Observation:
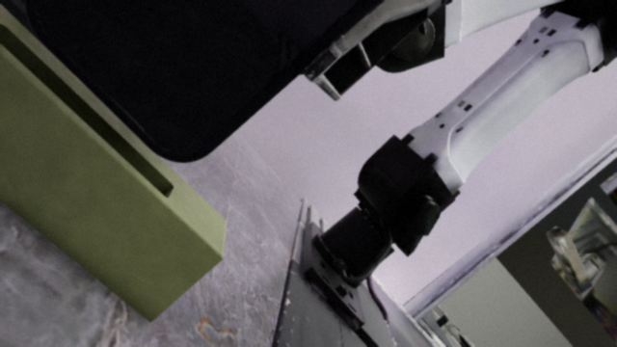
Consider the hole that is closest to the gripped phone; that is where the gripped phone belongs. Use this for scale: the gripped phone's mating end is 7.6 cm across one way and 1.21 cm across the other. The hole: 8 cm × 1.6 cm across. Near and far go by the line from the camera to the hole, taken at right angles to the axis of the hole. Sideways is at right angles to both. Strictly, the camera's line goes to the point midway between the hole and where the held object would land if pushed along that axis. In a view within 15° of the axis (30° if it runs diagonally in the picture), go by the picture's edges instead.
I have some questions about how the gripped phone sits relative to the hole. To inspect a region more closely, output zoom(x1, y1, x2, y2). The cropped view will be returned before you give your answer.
zoom(0, 0, 320, 320)
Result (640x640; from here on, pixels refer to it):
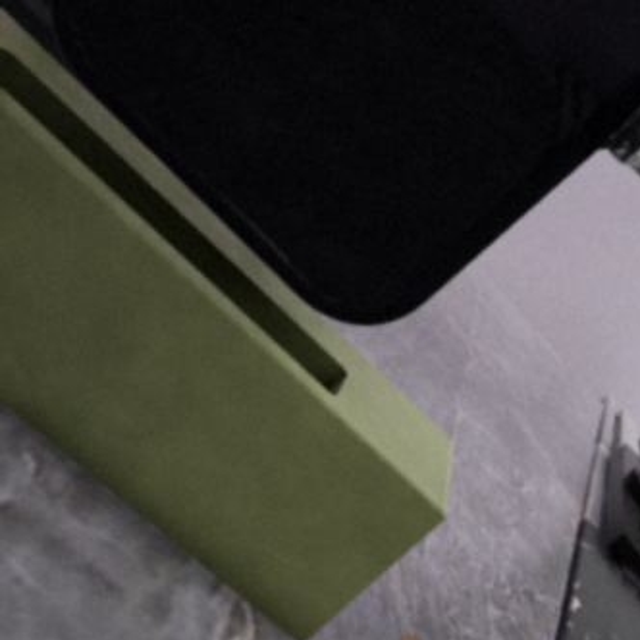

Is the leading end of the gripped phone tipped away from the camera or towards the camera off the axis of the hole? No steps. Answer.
away

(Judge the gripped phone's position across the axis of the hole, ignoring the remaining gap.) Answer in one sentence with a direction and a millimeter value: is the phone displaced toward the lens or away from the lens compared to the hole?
It is displaced 2.8 mm toward the lens.

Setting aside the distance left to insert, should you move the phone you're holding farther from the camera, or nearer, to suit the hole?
Farther

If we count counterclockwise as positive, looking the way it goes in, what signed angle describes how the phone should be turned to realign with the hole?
2°

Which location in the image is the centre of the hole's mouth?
[174, 227]

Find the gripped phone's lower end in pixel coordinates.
[208, 192]

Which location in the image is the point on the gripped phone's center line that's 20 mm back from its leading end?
[287, 114]

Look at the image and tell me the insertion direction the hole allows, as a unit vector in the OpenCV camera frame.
[-0.75, 0.66, 0.07]

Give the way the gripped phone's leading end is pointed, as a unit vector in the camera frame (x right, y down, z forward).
[-0.76, 0.62, 0.20]

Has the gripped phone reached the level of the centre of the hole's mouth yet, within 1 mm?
no

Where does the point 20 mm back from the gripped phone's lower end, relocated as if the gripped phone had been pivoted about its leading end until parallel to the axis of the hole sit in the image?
[292, 114]

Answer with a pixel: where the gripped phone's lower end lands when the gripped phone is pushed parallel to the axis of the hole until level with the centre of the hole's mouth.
[169, 229]
